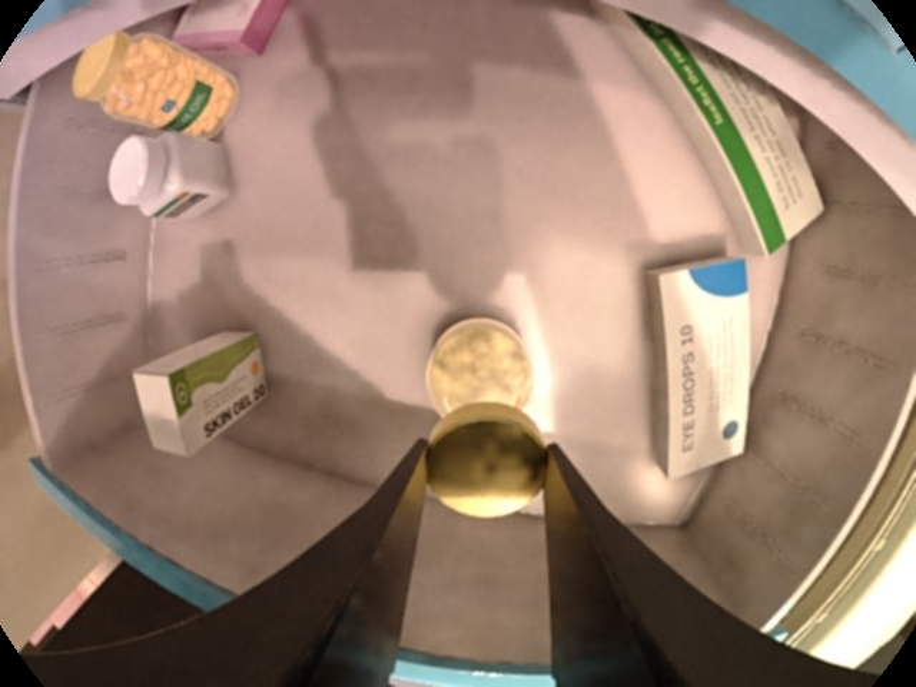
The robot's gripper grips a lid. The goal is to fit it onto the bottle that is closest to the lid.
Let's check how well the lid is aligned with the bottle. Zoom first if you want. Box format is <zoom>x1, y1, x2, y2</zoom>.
<zoom>380, 290, 620, 530</zoom>
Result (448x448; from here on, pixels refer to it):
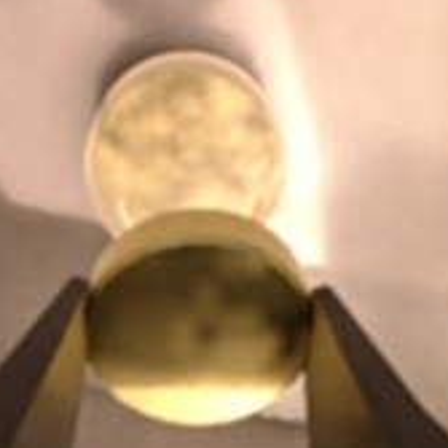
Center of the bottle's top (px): (186,212)
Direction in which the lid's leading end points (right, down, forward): [0.07, -0.28, 0.96]
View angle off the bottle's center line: 24°
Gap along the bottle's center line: 28.2 mm
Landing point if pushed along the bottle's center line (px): (196,233)
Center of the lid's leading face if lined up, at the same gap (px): (185,282)
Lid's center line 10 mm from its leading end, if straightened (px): (198,340)
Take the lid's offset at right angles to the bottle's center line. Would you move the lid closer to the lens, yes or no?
Yes
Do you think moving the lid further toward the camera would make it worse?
No
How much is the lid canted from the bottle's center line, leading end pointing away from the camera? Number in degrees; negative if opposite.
-1
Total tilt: 2°
